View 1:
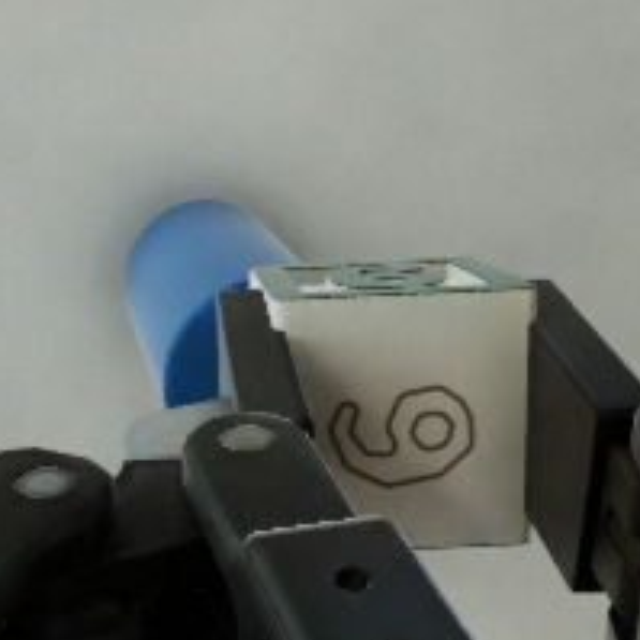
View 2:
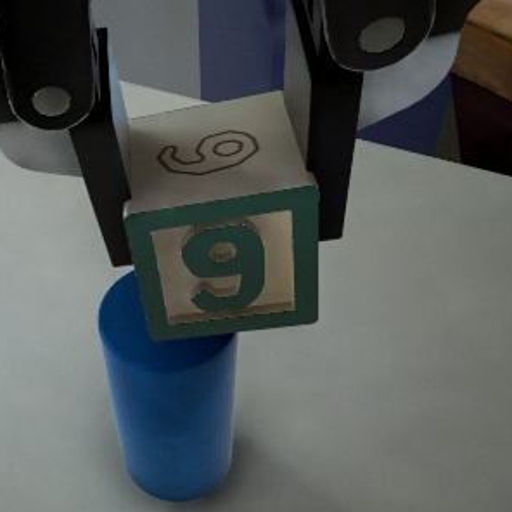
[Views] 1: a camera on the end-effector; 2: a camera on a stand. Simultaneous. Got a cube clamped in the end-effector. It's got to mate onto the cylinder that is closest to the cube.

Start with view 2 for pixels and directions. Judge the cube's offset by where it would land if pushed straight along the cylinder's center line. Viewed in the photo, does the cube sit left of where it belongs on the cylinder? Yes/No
No
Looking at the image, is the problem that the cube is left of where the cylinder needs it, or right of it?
It's right of it.
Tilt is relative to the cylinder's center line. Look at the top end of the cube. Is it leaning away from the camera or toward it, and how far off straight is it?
Away from the camera, 6 degrees
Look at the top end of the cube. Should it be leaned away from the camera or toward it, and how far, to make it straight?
Toward the camera, 6 degrees
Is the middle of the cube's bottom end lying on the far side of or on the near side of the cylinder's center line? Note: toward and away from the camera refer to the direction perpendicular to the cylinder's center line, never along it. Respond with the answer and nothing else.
far side
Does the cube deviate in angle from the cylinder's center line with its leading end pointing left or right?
right
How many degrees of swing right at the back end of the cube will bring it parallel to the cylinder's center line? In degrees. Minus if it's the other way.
5
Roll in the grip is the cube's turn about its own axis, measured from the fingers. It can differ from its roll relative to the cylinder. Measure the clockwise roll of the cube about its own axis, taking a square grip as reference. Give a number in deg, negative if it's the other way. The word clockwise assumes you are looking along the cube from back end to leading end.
0
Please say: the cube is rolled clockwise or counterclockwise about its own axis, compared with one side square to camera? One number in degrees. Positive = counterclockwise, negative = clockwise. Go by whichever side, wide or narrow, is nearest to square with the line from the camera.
1
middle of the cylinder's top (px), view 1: [266, 380]
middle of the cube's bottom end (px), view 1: [359, 371]
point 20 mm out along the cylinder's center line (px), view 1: [297, 431]
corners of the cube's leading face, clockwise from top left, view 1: [247, 265], [471, 255], [467, 474], [252, 483]
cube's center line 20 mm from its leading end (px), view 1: [389, 405]
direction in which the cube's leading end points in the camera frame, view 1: [-0.01, -0.23, 0.97]
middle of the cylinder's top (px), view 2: [166, 310]
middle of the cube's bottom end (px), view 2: [223, 278]
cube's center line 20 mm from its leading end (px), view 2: [215, 196]
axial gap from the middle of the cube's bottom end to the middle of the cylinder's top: 0.0061 m
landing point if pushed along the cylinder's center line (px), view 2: [223, 297]
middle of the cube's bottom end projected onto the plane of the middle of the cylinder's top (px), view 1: [348, 358]
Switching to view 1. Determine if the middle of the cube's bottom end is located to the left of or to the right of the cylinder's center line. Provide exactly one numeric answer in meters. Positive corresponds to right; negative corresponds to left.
0.0115
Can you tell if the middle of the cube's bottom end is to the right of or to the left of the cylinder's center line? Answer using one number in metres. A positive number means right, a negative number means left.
0.0115
